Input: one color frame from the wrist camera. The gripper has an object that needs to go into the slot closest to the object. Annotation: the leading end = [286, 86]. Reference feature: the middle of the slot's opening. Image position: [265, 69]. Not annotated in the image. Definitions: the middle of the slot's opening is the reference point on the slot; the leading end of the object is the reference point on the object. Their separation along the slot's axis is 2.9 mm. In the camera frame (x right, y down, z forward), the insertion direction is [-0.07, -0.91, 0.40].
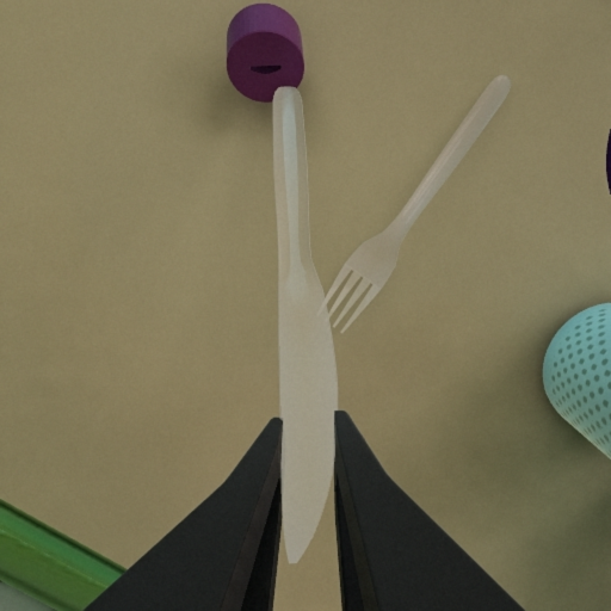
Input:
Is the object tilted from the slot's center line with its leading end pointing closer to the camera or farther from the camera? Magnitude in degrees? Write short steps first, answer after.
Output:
Leading end at [286, 86]
50 mm back along its center line: [291, 175]
If it were straight, that would be at [293, 182]
The difference has a component of 7.1 px closer to the camera
At about 1.89 px/mm, that's 7.1 / 1.89 = 3.8 mm
Its back end leans asin(3.8 / 50) = 4° that way, so its leading end points farther from the camera
Answer: 4° farther

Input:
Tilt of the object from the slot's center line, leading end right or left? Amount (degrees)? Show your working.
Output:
Leading end at [286, 86]
50 mm back along its center line: [291, 175]
If it were straight, that would be at [293, 182]
The difference has a component of 1.5 px left
At about 2.77 px/mm, that's 1.5 / 2.77 = 0.5 mm
Its back end leans asin(0.5 / 50) = 1° that way, so its leading end points right
Answer: 1° right

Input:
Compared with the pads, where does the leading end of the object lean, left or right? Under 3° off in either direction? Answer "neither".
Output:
left

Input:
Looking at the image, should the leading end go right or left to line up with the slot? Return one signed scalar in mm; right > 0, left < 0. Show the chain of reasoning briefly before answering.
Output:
Leading end at [286, 86], slot at [265, 69]
Gap along the axis ≈ 2.9 mm
Pushed straight in, it lands at [286, 82]
Its miss has a component of 19.6 px right
Scale that way ≈ 2.44 px/mm
Offset = 19.6 / 2.44 = 8.0 mm
Answer: -8.0

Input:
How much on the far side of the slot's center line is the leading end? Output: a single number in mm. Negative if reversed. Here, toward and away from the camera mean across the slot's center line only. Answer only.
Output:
+5.9

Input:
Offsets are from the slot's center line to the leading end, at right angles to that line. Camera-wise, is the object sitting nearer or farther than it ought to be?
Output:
farther

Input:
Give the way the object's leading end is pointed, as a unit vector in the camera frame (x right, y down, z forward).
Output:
[-0.06, -0.88, 0.47]
